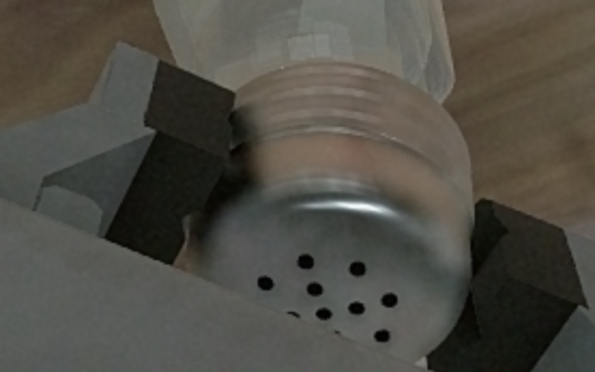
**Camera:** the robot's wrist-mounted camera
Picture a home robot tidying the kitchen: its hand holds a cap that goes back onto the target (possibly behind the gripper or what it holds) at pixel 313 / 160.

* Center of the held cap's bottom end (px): (332, 172)
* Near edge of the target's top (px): (305, 58)
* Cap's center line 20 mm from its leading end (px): (325, 296)
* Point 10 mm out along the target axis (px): (317, 217)
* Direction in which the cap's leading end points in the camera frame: [0.11, -0.52, 0.85]
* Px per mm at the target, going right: 8.3
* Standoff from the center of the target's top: 2 mm
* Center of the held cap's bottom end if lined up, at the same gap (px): (314, 171)
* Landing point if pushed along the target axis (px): (331, 161)
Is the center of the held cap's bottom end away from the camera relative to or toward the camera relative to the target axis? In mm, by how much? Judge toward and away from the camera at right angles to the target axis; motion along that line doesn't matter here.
0 mm
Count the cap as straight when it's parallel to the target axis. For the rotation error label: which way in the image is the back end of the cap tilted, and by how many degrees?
Left, 6°
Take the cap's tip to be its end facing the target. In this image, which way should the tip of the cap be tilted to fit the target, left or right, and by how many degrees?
Left, 6 degrees
